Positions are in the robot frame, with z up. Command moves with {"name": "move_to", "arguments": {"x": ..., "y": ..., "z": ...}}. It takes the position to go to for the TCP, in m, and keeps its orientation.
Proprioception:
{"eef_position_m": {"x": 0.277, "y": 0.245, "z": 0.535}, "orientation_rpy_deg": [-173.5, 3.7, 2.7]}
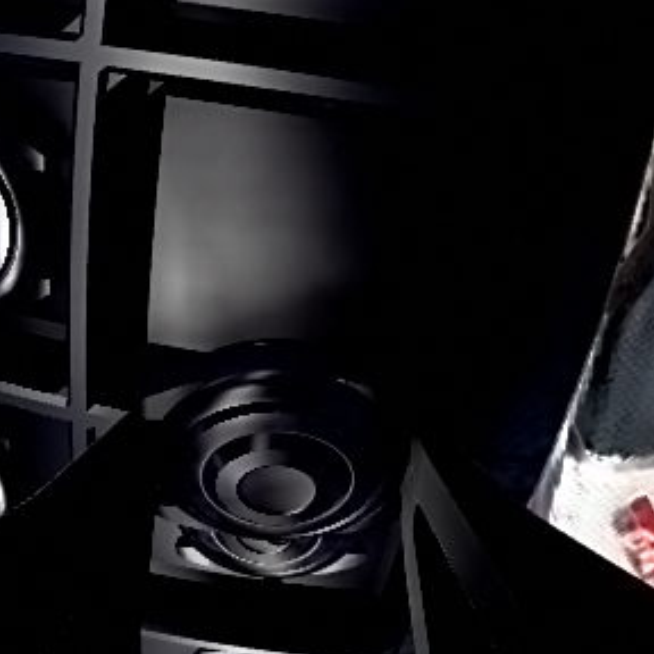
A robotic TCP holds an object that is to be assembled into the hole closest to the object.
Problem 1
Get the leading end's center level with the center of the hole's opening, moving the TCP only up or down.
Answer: {"name": "move_to", "arguments": {"x": 0.277, "y": 0.245, "z": 0.529}}
